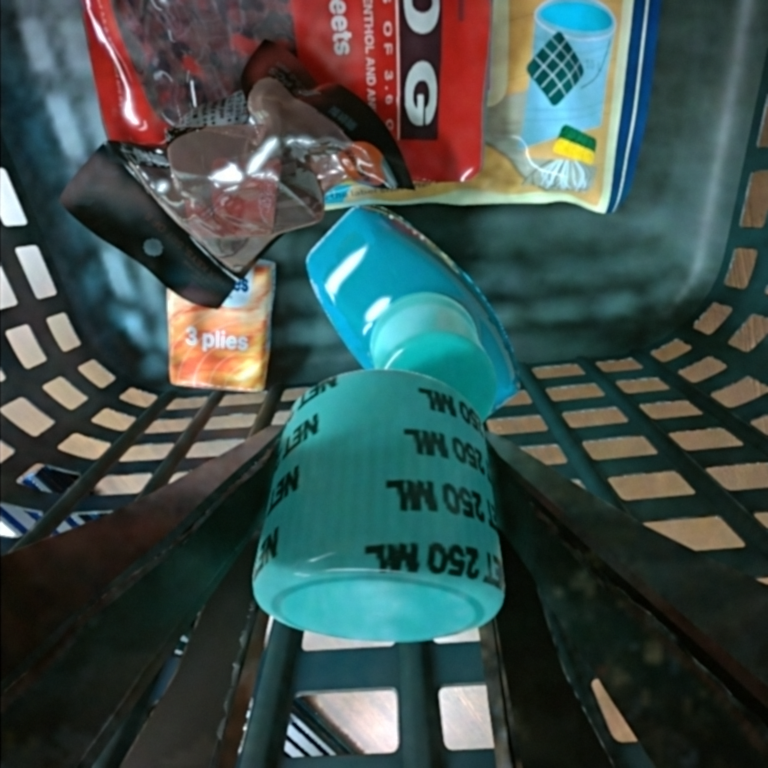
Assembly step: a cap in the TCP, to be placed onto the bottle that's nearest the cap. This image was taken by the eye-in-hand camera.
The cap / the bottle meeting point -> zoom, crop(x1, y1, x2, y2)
crop(160, 230, 560, 630)
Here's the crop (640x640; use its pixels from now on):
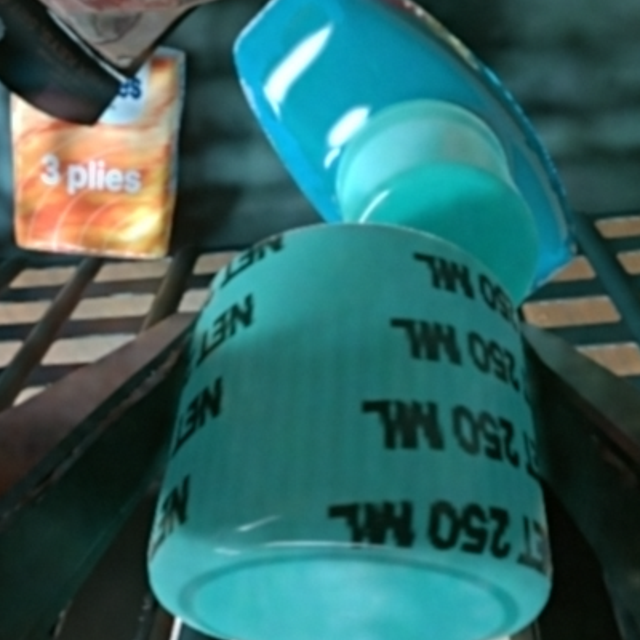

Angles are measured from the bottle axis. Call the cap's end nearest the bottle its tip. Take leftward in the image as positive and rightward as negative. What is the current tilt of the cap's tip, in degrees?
-4°

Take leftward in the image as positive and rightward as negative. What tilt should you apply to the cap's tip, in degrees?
4°

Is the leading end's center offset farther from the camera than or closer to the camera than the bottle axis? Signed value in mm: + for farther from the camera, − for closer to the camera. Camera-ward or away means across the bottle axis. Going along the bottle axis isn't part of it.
1

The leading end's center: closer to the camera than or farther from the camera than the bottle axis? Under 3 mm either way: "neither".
neither

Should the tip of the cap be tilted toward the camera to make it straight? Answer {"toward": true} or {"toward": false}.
{"toward": false}

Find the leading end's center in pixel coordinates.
(358, 326)

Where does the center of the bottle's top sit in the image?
(441, 262)

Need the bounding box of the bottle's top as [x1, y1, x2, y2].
[343, 167, 541, 346]

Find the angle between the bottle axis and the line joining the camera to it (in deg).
26°

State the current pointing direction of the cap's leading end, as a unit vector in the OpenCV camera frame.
[0.03, -0.71, 0.70]

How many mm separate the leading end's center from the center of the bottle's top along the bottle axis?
11 mm

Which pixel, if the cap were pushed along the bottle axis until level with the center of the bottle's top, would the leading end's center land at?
(359, 281)

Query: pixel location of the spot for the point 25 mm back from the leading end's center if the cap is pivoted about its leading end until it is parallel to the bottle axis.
(355, 502)
